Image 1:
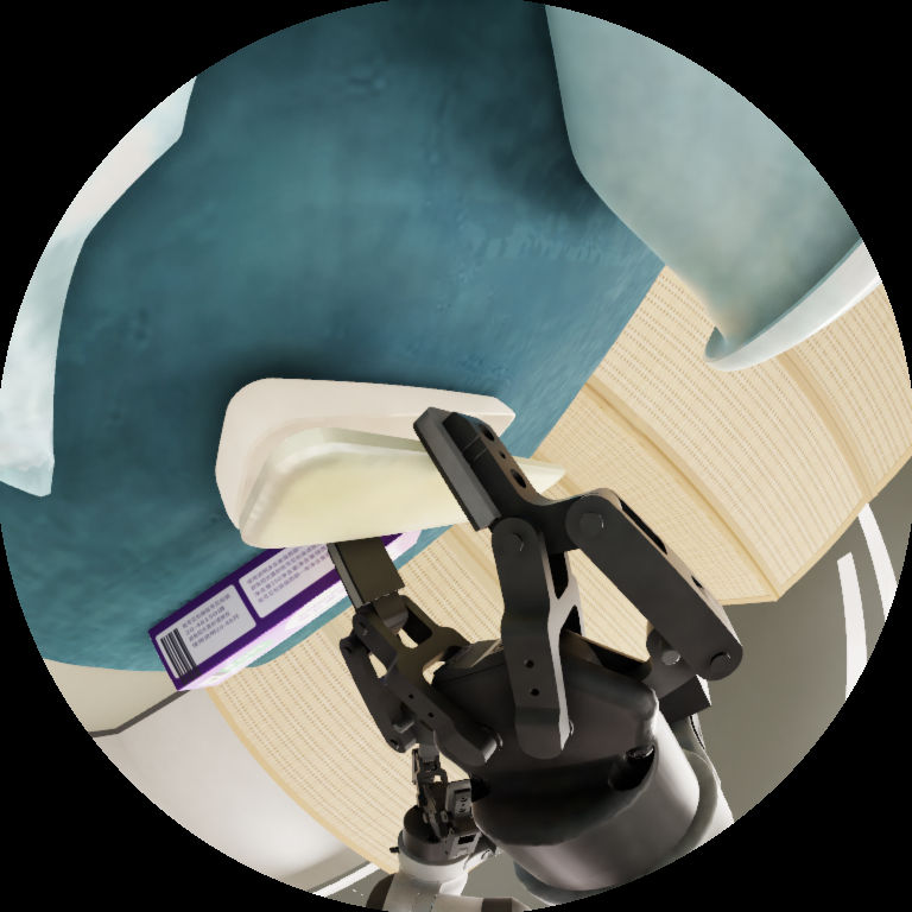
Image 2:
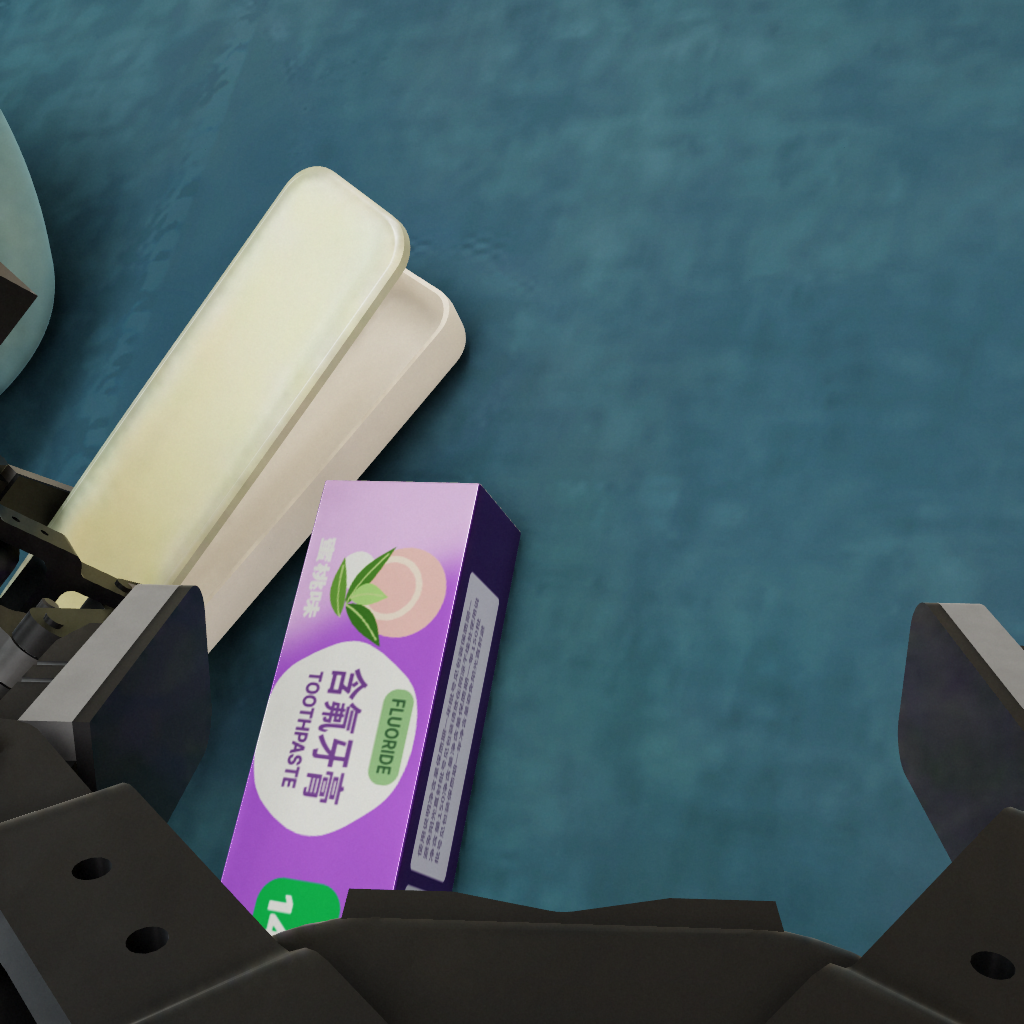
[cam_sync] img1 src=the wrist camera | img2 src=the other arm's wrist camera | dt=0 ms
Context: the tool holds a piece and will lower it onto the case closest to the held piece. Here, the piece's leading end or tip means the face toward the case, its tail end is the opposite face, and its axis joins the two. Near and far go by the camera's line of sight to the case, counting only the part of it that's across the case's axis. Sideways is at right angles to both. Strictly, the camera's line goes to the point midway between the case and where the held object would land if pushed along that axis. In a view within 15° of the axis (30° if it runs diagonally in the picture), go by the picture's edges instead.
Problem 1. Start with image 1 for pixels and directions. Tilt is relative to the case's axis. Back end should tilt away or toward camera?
away

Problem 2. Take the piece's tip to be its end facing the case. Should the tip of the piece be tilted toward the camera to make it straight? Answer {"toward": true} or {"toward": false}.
{"toward": true}

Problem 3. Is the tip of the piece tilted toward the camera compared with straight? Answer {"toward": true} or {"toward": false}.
{"toward": false}

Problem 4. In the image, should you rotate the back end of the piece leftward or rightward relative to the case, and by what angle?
Rightward, 13°
